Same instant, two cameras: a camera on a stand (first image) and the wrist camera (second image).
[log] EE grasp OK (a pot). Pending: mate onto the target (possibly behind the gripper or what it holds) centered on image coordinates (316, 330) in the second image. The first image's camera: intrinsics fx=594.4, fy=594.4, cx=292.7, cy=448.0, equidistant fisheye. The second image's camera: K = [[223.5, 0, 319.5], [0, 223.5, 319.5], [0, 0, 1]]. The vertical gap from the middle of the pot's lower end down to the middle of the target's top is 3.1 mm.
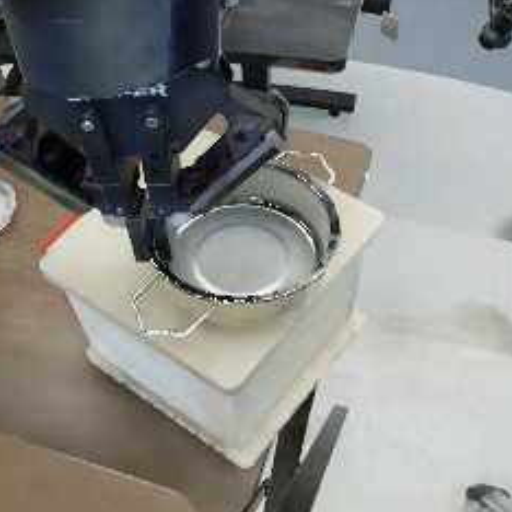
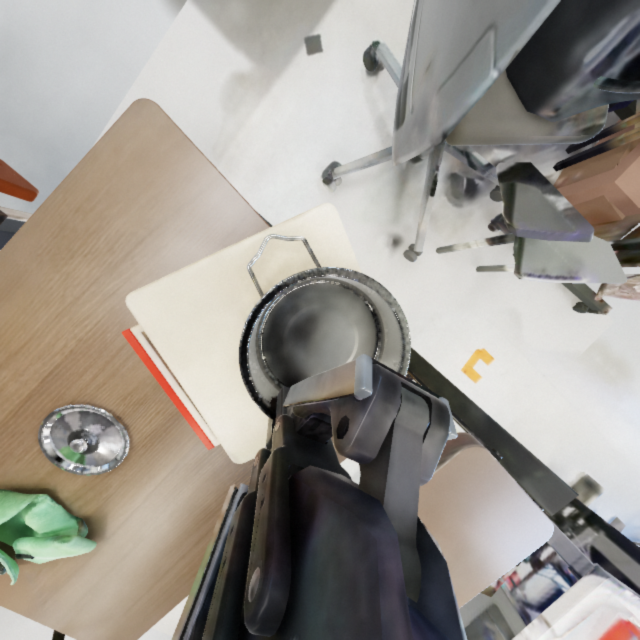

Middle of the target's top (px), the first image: (251,254)
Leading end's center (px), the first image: (241,259)
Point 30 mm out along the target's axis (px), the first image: (249,217)
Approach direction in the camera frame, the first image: [-0.03, 0.37, 0.93]
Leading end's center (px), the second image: (321,341)
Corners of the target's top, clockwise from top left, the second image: (201,258), (333,196), (409,389), (303,438)
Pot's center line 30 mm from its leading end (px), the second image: (329,356)
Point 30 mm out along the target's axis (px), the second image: (321,343)
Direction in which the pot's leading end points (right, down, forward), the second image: [-0.15, -0.18, 0.97]
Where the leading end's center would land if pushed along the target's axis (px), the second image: (321,340)
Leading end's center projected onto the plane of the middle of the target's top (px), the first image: (241,263)

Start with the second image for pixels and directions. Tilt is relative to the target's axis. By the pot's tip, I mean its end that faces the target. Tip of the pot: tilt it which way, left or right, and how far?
3° to the right

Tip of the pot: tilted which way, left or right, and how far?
3° to the left

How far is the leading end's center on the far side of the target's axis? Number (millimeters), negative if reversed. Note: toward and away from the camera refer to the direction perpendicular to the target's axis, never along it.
+7.7

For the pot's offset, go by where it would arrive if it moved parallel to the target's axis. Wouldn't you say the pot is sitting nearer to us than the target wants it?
No

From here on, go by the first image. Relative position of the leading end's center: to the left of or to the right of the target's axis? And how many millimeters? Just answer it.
Left, 5.2 mm

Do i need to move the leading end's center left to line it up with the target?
No

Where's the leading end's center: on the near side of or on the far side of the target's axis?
Near side

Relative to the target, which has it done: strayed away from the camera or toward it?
toward

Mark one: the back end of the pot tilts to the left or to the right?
right

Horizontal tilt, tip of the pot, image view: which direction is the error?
Left
